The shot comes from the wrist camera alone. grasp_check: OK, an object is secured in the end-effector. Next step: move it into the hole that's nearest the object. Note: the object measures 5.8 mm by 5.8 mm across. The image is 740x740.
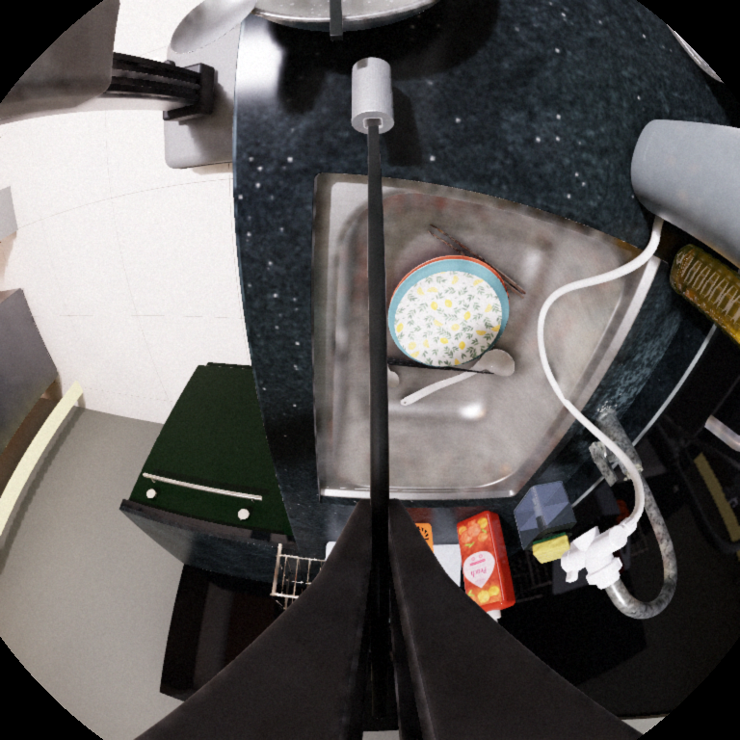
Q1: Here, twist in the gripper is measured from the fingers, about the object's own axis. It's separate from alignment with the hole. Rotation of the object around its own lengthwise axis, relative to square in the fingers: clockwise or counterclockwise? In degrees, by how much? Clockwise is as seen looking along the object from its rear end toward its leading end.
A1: Can't tell exactly from this view: somewhere between 16 degrees clockwise and 27 degrees counterclockwise. I'd look again from closer, or from another side.
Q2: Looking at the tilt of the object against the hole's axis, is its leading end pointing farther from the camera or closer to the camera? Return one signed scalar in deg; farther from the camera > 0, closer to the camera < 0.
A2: 30
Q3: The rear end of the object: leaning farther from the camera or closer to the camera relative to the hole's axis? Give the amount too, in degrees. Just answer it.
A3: 30 degrees closer
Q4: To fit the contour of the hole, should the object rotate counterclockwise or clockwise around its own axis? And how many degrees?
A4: Unclear from this view: somewhere between 20 degrees clockwise and 23 degrees counterclockwise. A closer look or another angle would help.
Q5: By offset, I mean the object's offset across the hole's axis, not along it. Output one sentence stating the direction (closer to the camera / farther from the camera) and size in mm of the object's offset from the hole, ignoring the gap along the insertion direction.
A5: The object is 9.5 mm closer to the camera.
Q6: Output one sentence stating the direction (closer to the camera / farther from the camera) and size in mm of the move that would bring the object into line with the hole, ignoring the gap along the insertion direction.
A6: Move it 9.5 mm farther from the camera.
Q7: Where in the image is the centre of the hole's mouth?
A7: [373, 123]
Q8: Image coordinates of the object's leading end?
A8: [373, 129]
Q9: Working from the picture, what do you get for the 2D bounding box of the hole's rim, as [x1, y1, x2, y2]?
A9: [363, 118, 381, 128]
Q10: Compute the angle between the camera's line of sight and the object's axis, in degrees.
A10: 23
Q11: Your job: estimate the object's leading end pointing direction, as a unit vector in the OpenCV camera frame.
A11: [0.00, -0.92, 0.39]
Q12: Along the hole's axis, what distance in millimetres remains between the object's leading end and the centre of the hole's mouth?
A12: 12.4 mm
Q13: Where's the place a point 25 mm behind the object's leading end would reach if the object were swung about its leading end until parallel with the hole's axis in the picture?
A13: [374, 165]
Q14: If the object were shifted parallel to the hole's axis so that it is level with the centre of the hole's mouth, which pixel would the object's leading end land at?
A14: [373, 114]
